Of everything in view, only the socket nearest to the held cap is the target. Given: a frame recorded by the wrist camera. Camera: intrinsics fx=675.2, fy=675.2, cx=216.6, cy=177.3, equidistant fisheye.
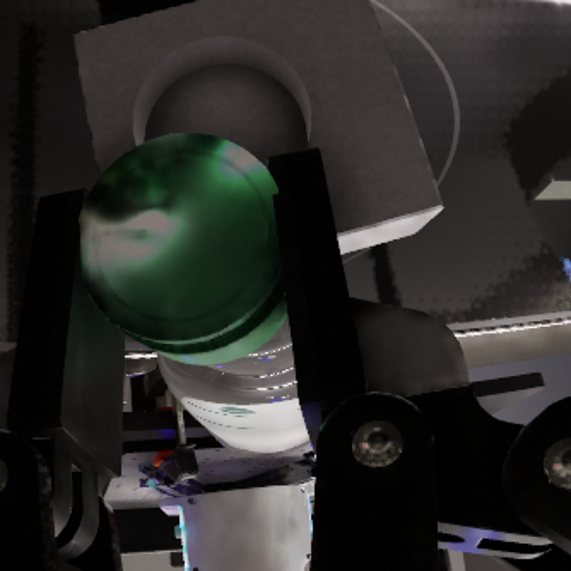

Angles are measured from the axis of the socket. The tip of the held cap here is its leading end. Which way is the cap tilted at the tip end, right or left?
Right
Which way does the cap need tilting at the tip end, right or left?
Left
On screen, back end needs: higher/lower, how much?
Lower, 7°
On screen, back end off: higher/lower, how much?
Higher, 7°
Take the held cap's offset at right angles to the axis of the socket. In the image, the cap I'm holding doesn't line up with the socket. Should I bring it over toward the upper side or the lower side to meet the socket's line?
upper
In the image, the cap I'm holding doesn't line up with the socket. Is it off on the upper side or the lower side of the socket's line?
lower
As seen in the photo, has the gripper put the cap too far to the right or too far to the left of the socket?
It has put it too far to the left.
